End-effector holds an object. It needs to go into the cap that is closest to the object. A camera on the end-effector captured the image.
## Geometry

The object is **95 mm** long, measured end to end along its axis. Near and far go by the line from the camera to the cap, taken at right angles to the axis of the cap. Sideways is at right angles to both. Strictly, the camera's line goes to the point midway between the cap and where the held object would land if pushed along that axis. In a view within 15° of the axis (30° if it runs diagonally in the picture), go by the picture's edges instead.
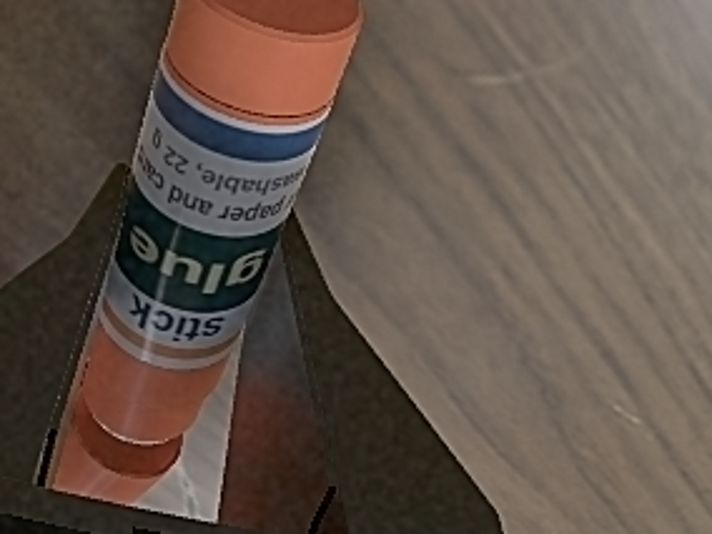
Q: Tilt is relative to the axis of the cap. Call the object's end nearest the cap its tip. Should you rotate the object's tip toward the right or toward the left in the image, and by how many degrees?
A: Toward the left, 15°
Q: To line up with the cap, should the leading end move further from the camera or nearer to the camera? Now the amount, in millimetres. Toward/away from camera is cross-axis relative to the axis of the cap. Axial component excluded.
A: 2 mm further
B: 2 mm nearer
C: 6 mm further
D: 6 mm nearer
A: A
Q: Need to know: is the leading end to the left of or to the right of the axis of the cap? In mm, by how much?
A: left, 1 mm
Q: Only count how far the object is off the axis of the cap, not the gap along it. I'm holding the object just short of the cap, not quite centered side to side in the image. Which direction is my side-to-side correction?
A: Rightward.
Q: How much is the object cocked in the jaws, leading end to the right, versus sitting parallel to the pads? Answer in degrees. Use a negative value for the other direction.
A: 0
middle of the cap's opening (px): [127, 422]
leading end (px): [138, 403]
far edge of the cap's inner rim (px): [156, 390]
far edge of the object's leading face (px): [165, 372]
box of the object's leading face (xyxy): [86, 362, 190, 447]
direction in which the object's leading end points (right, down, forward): [-0.21, 0.76, 0.62]
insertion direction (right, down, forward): [-0.45, 0.65, 0.61]
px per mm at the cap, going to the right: 4.9
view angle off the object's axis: 39°
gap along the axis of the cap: 9 mm
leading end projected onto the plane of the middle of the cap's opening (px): [118, 425]
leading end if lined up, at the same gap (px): [147, 400]
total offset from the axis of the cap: 2 mm
